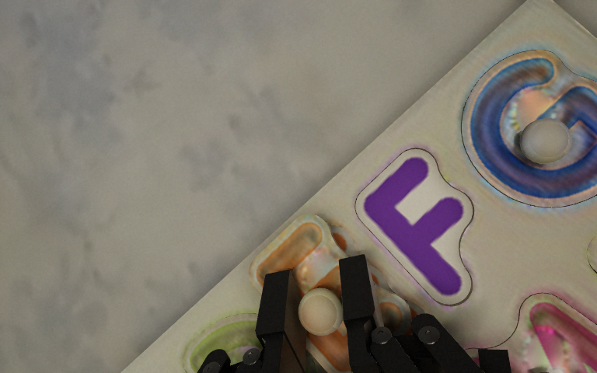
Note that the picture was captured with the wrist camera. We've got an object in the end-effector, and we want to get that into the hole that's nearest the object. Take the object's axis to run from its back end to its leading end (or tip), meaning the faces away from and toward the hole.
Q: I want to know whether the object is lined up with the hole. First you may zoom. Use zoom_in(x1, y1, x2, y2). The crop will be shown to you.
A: zoom_in(180, 63, 490, 373)
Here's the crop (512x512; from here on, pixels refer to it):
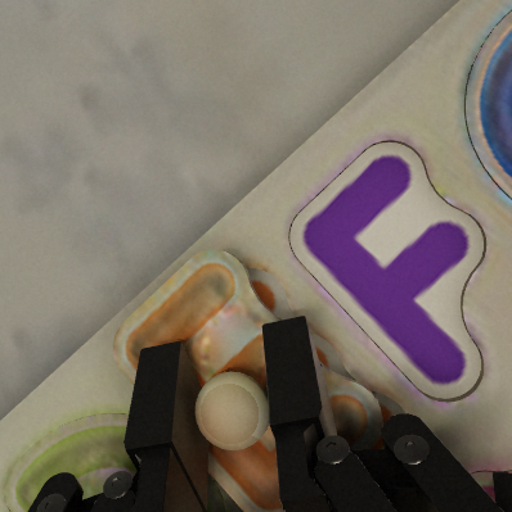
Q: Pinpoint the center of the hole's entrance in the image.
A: [277, 393]
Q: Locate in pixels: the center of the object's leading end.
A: [243, 380]
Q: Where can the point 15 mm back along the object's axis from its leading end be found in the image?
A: [229, 392]
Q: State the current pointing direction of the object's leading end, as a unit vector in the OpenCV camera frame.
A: [0.22, 0.11, 0.97]
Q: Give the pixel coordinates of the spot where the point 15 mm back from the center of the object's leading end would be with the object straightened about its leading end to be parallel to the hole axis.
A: [229, 398]
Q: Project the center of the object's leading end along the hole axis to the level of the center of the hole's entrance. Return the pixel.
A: [250, 371]
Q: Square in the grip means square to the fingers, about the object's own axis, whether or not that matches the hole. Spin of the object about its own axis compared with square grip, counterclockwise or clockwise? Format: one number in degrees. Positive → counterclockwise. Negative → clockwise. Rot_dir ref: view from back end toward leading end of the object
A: 32
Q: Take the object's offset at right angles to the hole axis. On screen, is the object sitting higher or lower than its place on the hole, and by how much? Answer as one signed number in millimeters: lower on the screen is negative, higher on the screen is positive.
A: +4 mm
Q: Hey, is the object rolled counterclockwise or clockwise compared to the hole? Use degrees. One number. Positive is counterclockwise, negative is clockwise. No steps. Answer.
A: 1
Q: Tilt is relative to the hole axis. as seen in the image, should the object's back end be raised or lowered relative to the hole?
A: it should be lowered.
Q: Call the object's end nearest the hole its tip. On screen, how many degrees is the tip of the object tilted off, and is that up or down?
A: 3°, down
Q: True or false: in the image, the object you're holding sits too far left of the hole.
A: True
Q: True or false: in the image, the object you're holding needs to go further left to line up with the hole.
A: False
